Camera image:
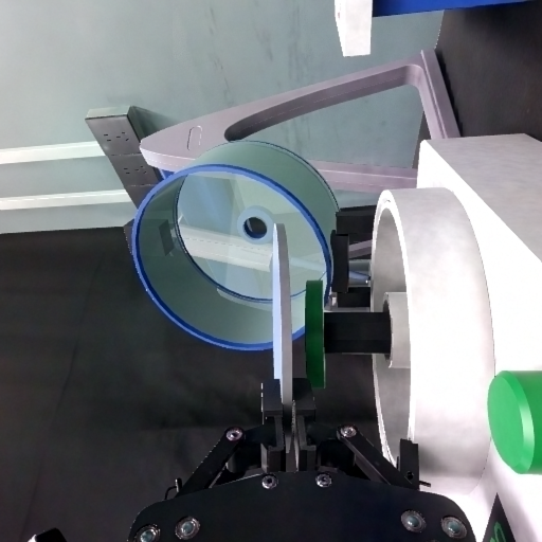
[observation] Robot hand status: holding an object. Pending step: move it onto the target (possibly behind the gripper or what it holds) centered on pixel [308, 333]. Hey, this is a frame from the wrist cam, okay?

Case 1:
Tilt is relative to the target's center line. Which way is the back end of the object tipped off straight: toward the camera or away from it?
The back end is tipped toward the camera.
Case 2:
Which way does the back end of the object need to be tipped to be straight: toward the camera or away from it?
The back end needs to be tipped away from the camera.
